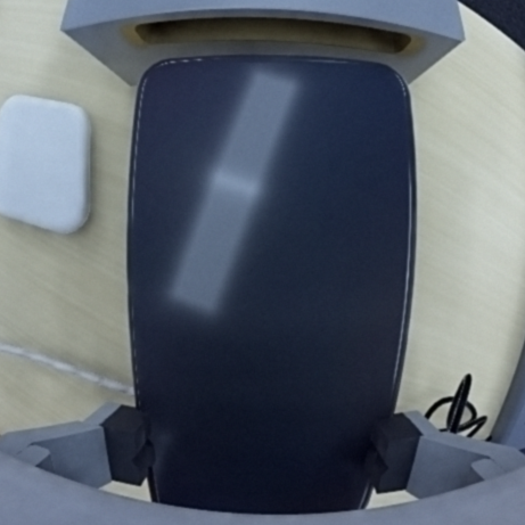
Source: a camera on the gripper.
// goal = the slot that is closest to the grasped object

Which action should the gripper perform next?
Swing the grasped object's back end 5 deg further from the camera, pivoting on its leading end. Move the grasped object 3.6 mm nearer to the camera. Then guide it straight in.
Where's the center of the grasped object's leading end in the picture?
[274, 59]
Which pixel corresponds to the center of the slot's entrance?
[273, 29]
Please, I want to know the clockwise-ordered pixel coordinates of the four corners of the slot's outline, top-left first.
[130, 25], [415, 36], [398, 54], [146, 44]
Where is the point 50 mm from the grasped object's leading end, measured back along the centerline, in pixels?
[272, 249]
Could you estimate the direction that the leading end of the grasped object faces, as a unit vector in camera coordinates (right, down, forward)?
[0.02, -1.00, -0.02]
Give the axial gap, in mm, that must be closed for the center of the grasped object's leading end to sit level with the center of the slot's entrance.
7.5 mm
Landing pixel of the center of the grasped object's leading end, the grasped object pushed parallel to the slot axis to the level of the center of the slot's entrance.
[274, 36]
